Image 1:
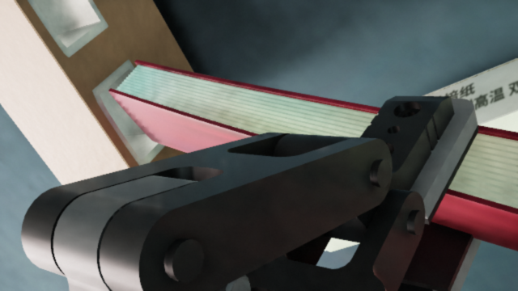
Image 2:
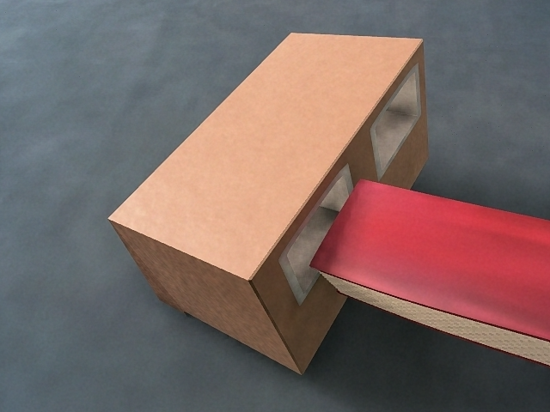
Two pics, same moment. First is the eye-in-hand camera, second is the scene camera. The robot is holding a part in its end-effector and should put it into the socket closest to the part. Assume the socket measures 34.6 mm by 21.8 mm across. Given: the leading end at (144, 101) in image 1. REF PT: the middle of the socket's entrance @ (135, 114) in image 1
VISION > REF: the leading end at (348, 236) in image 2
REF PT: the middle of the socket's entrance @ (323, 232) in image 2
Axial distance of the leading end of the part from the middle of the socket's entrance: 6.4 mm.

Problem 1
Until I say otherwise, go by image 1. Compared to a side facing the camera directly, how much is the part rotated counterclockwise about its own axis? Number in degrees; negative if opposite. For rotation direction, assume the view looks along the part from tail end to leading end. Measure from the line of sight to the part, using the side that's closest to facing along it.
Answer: -32
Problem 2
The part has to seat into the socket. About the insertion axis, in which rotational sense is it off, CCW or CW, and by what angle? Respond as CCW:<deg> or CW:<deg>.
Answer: CCW:12
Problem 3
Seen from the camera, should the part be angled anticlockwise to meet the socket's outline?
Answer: No
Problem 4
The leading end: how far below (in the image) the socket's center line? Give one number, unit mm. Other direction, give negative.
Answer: -5
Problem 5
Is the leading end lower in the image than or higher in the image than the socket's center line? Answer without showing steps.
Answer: higher
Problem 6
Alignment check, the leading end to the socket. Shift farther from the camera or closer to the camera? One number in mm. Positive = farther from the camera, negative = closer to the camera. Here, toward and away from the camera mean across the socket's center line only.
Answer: -1
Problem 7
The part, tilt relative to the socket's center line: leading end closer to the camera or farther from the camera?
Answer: farther
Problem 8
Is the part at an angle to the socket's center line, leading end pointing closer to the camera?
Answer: no
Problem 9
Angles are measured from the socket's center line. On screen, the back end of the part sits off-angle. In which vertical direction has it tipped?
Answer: Down
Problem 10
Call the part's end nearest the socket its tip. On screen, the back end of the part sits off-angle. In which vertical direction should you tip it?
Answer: Up
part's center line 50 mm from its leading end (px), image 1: (217, 118)
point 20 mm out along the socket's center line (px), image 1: (166, 110)
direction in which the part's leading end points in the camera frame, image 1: [-0.67, -0.17, 0.72]
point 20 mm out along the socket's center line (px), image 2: (382, 252)
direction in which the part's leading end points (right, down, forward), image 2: [-0.65, -0.16, 0.74]
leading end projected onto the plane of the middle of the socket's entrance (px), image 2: (331, 230)
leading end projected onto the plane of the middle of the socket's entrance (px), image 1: (135, 103)
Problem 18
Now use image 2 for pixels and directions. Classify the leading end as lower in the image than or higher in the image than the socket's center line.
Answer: higher
